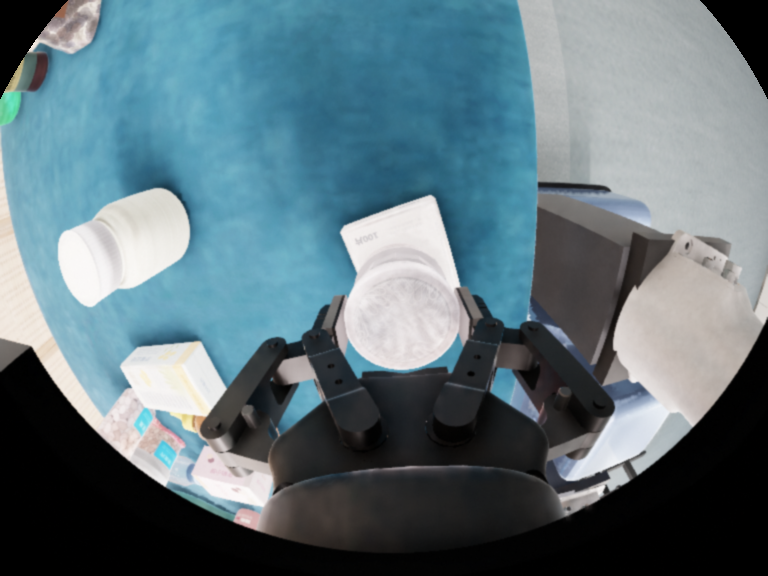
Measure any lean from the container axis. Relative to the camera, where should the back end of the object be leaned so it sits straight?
Away from the camera

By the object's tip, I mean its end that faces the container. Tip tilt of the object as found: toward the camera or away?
As found, the tip is tilted 5° away from the camera.

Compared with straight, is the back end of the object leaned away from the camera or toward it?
Toward the camera

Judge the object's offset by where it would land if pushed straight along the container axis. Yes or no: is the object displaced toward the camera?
Yes

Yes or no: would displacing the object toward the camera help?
No
